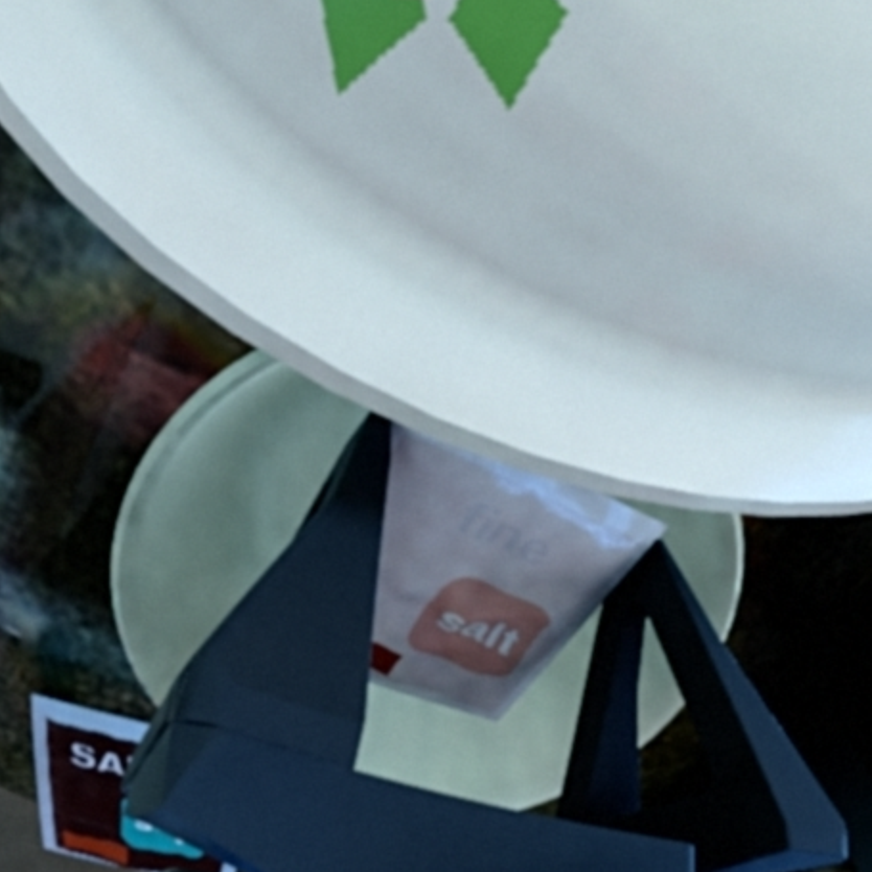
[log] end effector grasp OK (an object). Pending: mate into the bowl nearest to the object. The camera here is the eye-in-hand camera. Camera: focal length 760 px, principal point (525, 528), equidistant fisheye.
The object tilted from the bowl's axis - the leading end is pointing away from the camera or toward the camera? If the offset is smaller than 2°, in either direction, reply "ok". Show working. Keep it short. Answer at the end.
If it were straight, the object would be seen about 37° from end-on
It's seen about 41° from end-on
Its tail end leans 41 - 37 = 4° away from the camera, so its leading end points toward the camera
So: toward

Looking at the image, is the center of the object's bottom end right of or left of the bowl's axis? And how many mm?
right, 5.7 mm

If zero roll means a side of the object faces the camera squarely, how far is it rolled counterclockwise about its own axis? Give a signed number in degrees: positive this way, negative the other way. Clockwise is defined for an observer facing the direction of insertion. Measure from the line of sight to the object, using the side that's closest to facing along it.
-33

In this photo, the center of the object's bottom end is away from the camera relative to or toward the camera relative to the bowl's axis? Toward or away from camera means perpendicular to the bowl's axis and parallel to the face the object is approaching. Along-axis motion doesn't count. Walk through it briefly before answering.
Leading end at (454, 589), bowl at (435, 632)
Gap along the axis ≈ 11.7 mm
Pushed straight in, it lands at (449, 559)
Its miss has a component of 70.4 px toward the camera
Scale that way ≈ 3.37 px/mm
Offset = 70.4 / 3.37 = 20.9 mm
So: toward

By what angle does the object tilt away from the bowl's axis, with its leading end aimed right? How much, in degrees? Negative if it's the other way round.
+2

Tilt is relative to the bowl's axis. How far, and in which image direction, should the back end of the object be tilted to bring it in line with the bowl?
2° to the right

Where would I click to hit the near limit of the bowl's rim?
(393, 323)

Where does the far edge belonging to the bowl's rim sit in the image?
(466, 817)

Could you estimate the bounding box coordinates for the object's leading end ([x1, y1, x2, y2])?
[258, 395, 668, 721]

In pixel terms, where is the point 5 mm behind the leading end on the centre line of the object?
(456, 604)

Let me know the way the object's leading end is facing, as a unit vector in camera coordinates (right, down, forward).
[-0.14, -0.60, 0.79]

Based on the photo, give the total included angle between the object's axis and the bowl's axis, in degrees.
5°
